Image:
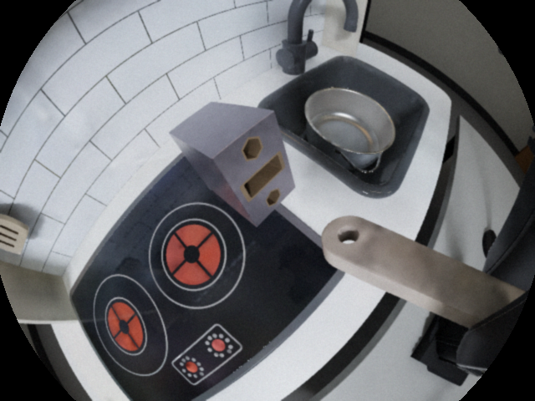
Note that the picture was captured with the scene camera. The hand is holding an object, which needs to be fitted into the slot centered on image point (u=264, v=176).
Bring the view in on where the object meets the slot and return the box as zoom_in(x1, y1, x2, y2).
zoom_in(190, 60, 520, 390)
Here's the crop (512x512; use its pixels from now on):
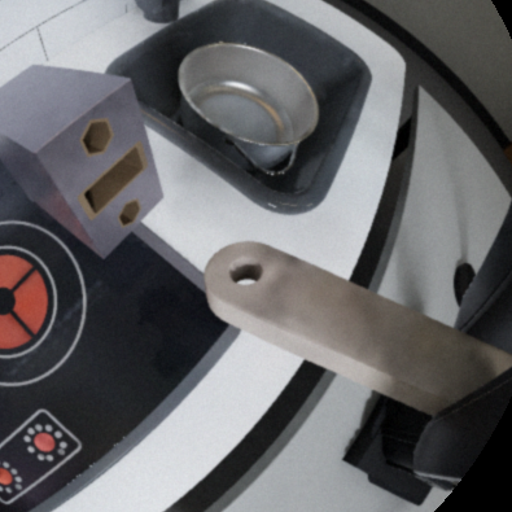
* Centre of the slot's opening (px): [115, 180]
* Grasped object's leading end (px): [213, 266]
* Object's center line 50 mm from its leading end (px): [402, 353]
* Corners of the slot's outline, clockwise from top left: [83, 194], [136, 146], [143, 168], [95, 214]
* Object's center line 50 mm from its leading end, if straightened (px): [377, 372]
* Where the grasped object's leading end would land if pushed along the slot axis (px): [123, 209]
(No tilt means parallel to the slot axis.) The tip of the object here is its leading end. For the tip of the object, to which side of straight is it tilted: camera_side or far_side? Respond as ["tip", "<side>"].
["tip", "far_side"]
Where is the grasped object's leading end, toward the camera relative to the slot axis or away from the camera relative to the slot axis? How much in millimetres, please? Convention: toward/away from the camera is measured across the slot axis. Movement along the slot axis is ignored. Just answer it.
Away, 10 mm
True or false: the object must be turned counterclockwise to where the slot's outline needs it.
True
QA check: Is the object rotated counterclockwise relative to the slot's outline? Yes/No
No
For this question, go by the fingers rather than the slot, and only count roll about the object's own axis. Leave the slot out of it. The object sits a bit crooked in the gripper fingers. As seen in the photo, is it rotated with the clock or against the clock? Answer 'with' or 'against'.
with
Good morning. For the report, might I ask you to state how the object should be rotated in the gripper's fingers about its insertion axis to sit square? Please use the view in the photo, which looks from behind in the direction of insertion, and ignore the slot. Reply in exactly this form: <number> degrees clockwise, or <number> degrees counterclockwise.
2.6 degrees counterclockwise
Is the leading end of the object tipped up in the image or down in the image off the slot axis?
Down
